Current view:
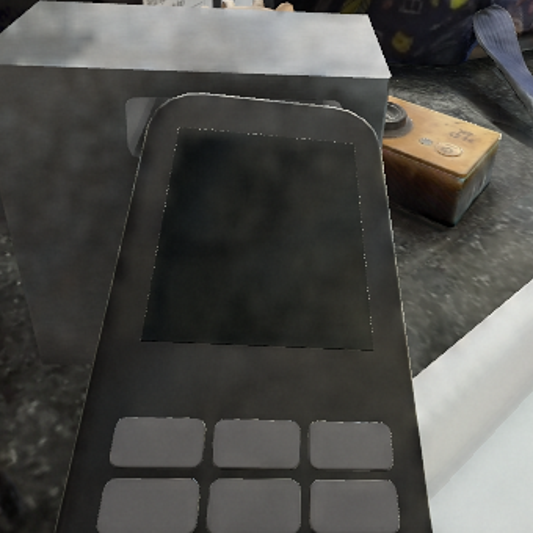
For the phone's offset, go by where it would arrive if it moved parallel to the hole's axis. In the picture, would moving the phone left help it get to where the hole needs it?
Yes
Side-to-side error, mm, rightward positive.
6.4 mm
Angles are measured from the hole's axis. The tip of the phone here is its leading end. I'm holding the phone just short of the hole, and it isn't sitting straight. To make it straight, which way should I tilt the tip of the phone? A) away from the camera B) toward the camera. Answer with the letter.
A
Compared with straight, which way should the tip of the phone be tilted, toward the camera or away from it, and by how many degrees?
Away from the camera, 17°
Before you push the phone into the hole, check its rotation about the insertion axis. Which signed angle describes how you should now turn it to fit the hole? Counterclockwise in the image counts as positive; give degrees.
+7°
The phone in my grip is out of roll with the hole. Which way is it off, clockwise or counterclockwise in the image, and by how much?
Clockwise, by 7°.
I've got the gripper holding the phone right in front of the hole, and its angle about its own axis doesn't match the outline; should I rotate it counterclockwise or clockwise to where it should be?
Rotate it 7° counterclockwise.
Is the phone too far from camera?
No
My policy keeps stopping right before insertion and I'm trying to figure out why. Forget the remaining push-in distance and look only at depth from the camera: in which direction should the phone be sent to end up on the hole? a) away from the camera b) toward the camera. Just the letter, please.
a
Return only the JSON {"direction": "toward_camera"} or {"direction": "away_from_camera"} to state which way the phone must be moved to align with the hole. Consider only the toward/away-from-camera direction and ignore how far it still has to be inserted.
{"direction": "away_from_camera"}
